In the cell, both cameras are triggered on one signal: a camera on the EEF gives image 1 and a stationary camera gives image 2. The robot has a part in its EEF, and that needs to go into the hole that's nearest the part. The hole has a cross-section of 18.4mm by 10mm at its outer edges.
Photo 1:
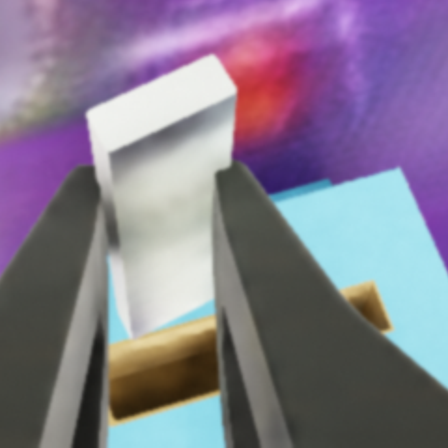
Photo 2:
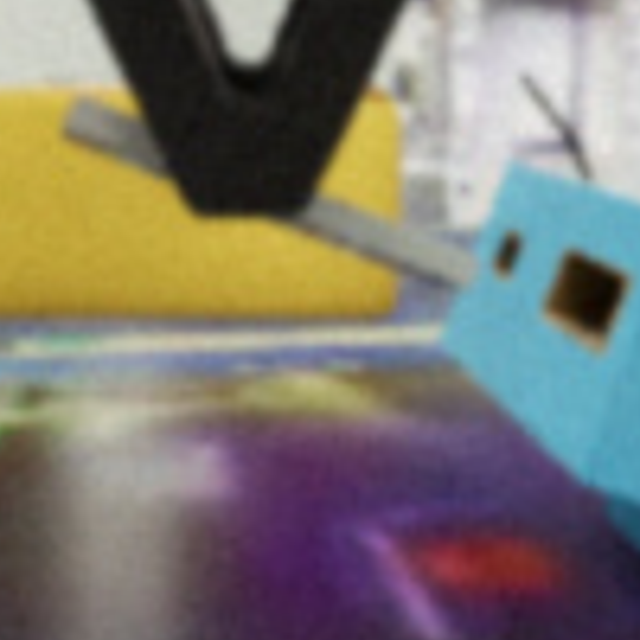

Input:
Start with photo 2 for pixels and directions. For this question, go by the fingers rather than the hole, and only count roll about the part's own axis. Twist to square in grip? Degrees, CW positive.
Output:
+26°
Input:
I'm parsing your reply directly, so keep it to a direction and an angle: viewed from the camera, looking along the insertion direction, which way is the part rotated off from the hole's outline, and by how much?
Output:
counterclockwise 11°
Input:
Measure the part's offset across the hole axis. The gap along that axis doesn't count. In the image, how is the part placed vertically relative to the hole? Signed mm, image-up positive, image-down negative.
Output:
-3 mm
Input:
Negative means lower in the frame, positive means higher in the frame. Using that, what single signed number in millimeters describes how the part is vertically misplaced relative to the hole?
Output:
-3 mm
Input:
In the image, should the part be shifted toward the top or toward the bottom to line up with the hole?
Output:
Toward the top
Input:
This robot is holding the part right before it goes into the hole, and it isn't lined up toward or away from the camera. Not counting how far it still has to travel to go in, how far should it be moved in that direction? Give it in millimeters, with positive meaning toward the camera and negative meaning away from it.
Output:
+2 mm
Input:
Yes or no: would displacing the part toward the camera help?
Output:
Yes
